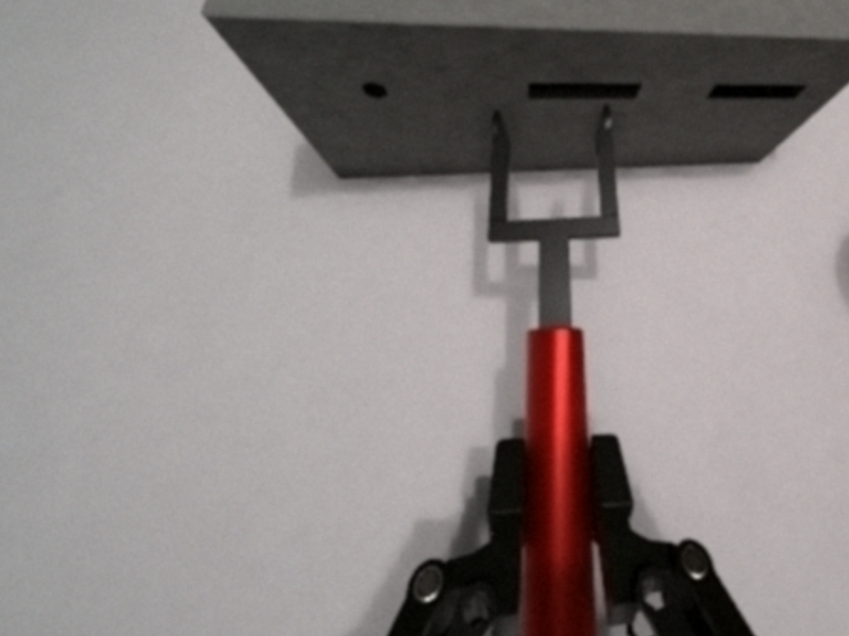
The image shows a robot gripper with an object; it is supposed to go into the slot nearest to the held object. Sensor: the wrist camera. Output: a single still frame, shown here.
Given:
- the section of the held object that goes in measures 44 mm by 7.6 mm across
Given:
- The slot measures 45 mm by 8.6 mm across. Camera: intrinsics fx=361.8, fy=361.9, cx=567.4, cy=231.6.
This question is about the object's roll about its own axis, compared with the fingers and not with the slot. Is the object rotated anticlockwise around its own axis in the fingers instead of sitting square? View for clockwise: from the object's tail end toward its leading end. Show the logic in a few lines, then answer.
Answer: Across its leading end, its midline runs from x=494, y=112 to x=609, y=105
Square in the fingers, that would run from x=493, y=106 to x=608, y=110
So it's rolled about 8° anticlockwise
Answer: Yes

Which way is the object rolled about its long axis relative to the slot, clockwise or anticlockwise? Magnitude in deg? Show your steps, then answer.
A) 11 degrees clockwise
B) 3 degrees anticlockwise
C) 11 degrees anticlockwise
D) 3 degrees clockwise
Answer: Across its leading end, its midline runs from x=494, y=112 to x=609, y=105
Matched to the slot, that would run from x=493, y=104 to x=607, y=113
So it's rolled about 11° anticlockwise
Answer: C

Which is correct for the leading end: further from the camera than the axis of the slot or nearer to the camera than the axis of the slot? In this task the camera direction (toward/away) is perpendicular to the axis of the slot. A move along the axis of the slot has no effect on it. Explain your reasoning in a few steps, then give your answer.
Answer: Leading end at x=551, y=108, slot at x=585, y=91
Gap along the axis ≈ 7.2 mm
Pushed straight in, it lands at x=549, y=94
Its miss has a component of 4.1 px nearer to the camera
Scale that way ≈ 1.83 px/mm
Offset = 4.1 / 1.83 = 2.2 mm
Answer: Nearer

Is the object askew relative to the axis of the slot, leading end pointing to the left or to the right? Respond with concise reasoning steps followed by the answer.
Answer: Leading end at x=551, y=108
50 mm back along its center line: x=553, y=231
If it were straight, that would be at x=569, y=228
The difference has a component of 15.8 px to the left
At about 2.98 px/mm, that's 15.8 / 2.98 = 5.3 mm
Its tail end leans asin(5.3 / 50) = 6° that way, so its leading end points to the right
Answer: Right

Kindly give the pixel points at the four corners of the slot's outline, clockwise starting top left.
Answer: x=528, y=82, x=642, y=83, x=635, y=99, x=527, y=99

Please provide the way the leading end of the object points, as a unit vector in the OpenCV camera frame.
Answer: [-0.03, -0.94, 0.35]

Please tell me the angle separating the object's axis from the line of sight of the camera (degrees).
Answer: 51

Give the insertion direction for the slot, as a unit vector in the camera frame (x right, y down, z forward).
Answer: [-0.13, -0.92, 0.36]

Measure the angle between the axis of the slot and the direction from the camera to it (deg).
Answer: 48
